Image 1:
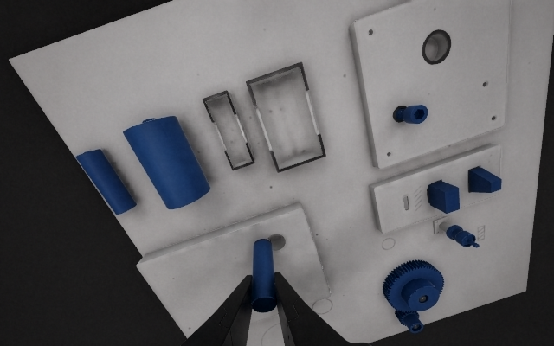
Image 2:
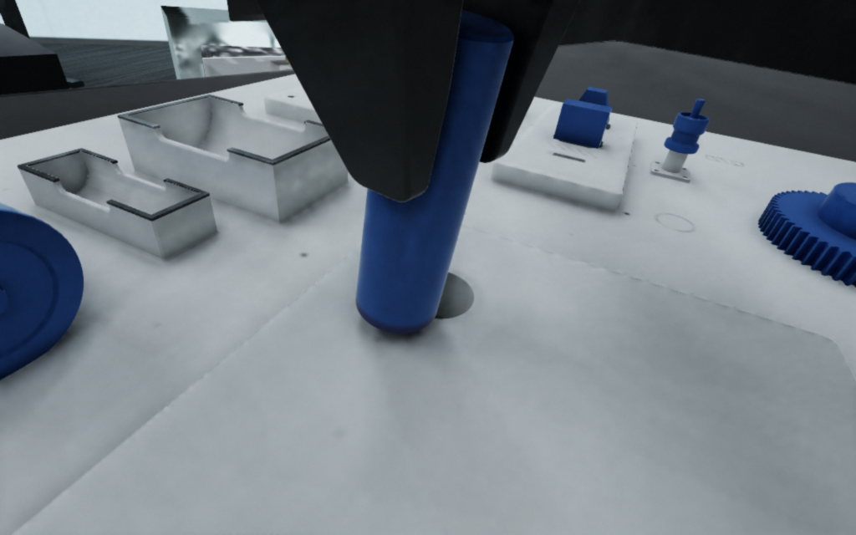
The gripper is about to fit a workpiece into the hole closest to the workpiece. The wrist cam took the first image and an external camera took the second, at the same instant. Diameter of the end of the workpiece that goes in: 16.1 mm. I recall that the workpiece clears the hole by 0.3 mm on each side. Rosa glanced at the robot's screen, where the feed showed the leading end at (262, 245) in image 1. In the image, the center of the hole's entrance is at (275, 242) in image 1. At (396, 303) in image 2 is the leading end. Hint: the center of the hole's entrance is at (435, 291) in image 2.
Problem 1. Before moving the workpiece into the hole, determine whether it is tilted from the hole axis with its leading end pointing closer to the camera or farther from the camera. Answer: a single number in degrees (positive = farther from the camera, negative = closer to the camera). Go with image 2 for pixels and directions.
5
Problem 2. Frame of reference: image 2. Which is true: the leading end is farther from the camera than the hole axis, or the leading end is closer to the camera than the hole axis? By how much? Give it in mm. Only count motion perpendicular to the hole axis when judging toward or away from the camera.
9 mm closer
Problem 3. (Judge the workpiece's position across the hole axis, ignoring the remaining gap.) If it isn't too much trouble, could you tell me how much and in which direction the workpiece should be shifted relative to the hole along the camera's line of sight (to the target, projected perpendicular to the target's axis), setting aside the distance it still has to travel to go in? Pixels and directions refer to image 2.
9 mm away from the camera
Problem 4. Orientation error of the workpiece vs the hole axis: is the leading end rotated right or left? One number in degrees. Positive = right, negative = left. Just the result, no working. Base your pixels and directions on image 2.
-5
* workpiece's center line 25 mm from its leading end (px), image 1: (263, 270)
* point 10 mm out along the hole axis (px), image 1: (276, 250)
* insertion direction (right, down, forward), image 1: [-0.09, -0.29, 0.95]
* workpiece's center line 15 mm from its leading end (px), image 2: (408, 243)
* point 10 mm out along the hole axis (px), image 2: (440, 253)
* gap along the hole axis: 3 mm
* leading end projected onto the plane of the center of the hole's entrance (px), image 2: (395, 315)
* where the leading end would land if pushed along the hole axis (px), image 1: (262, 243)
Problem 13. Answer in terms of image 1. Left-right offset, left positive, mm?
12 mm
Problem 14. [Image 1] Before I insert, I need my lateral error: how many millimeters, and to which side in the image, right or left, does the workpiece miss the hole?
12 mm, left
